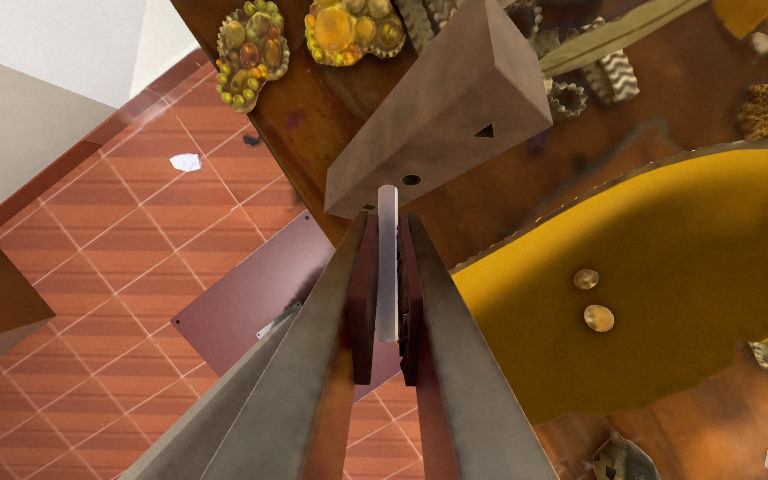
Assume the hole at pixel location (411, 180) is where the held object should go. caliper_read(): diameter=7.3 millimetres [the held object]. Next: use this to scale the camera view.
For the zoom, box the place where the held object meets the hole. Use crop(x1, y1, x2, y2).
crop(290, 120, 460, 290)
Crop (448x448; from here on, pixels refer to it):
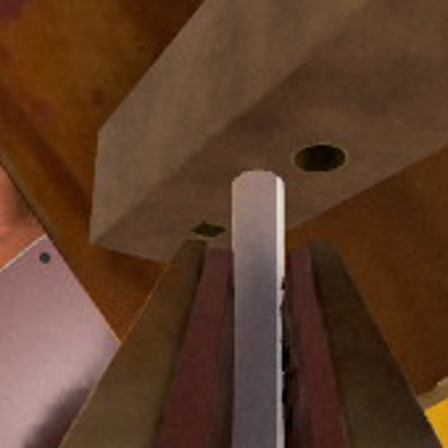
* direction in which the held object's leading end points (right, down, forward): [0.01, -0.96, 0.27]
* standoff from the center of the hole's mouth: 8 mm
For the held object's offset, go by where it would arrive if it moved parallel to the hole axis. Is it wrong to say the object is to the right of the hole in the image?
Yes
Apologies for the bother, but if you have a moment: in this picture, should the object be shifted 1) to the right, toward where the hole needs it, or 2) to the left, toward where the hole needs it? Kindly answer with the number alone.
1
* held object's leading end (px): (258, 181)
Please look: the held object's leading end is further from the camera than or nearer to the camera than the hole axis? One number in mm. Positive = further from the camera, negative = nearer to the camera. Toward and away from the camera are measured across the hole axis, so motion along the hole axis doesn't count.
-9
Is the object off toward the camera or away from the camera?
toward the camera
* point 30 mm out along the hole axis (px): (324, 340)
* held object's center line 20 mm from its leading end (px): (256, 314)
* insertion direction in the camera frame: [0.01, -0.96, 0.27]
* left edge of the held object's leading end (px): (232, 182)
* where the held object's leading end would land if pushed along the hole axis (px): (258, 130)
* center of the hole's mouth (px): (319, 159)
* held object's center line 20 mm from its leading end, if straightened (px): (257, 314)
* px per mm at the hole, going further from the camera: 3.2
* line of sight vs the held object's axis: 62°
